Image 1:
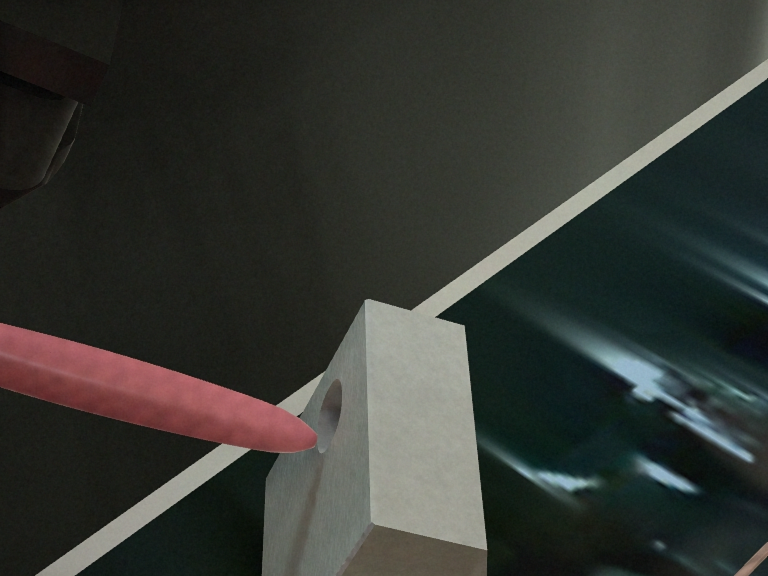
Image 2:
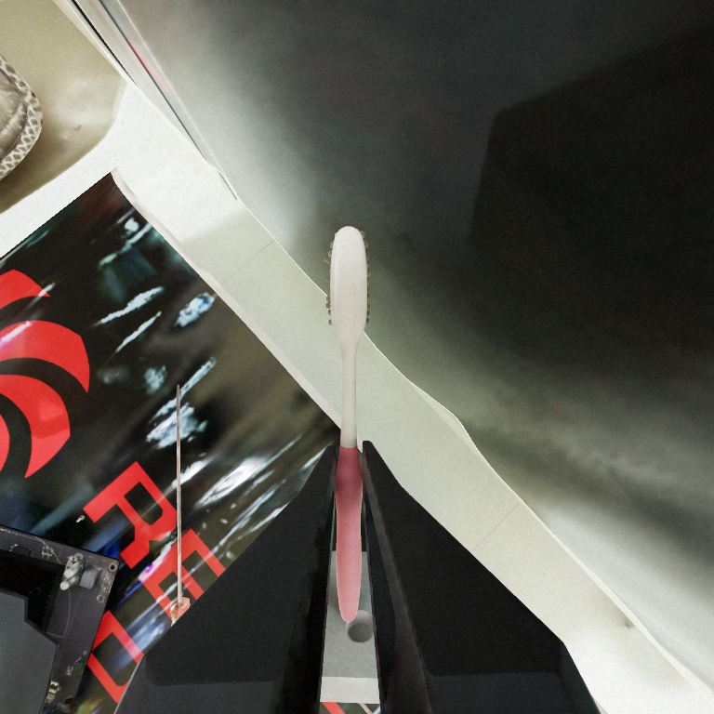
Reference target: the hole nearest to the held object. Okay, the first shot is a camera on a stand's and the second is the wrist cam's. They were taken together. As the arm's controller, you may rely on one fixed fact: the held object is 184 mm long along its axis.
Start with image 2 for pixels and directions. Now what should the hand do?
Shift the held object 0.59 cm to the right. Then guide it straight in.
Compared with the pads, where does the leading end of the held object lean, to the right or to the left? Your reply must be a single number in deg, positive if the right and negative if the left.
0
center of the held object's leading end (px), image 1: [315, 440]
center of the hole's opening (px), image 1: [329, 415]
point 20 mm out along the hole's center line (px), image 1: [228, 390]
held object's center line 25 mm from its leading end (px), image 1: [186, 406]
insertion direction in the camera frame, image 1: [0.92, 0.26, 0.28]
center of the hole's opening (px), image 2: [360, 625]
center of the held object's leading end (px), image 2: [348, 619]
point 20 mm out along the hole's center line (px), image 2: [360, 600]
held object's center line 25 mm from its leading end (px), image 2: [348, 588]
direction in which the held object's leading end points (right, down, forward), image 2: [-0.01, 0.94, 0.35]
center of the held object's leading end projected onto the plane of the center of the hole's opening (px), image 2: [348, 622]
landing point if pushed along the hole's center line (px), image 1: [327, 443]
